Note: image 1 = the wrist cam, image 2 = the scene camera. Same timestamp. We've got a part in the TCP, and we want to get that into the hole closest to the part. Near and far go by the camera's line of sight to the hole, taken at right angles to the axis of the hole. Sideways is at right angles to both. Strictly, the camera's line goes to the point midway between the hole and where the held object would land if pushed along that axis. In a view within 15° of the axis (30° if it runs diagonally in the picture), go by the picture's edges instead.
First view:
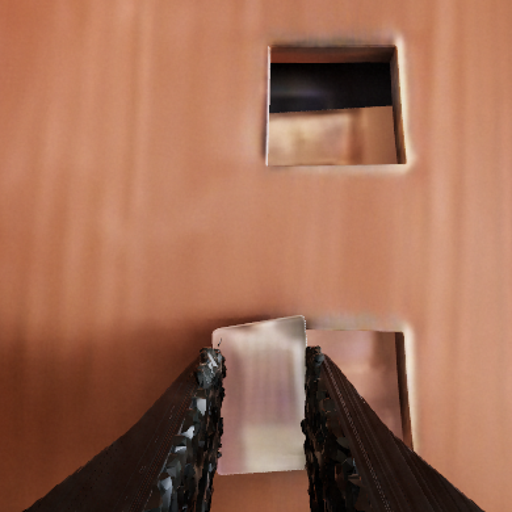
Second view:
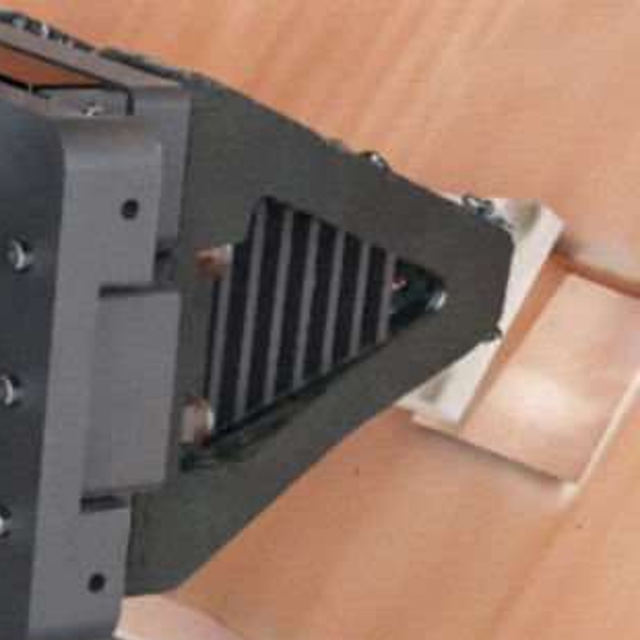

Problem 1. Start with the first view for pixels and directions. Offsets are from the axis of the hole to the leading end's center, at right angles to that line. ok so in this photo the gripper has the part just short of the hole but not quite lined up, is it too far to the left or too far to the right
too far to the left
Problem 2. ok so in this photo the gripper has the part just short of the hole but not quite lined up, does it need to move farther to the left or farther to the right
farther to the right
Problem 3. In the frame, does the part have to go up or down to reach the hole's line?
It has to go down in the frame.
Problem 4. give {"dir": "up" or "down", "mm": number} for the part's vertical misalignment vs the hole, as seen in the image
{"dir": "up", "mm": 1}
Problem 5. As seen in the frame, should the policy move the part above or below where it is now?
Below
